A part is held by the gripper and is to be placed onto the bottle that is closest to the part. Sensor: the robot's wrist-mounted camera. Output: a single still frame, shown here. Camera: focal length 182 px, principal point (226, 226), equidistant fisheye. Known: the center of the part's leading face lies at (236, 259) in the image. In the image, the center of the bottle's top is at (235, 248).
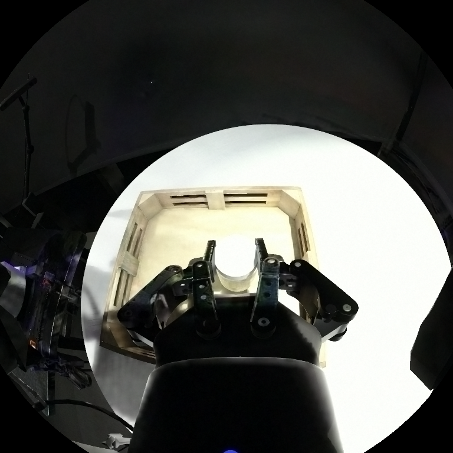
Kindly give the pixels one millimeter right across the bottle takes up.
0.9

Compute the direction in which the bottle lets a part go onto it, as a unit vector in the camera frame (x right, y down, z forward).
[0.08, 0.54, 0.84]

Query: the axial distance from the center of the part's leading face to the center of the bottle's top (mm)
19 mm

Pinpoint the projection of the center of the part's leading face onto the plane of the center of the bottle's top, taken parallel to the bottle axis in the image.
(236, 266)

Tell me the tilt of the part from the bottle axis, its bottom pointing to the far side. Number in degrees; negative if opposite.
1

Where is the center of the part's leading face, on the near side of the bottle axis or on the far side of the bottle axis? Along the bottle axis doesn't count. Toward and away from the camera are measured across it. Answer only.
near side

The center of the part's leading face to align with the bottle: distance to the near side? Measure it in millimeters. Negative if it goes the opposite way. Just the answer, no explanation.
-21
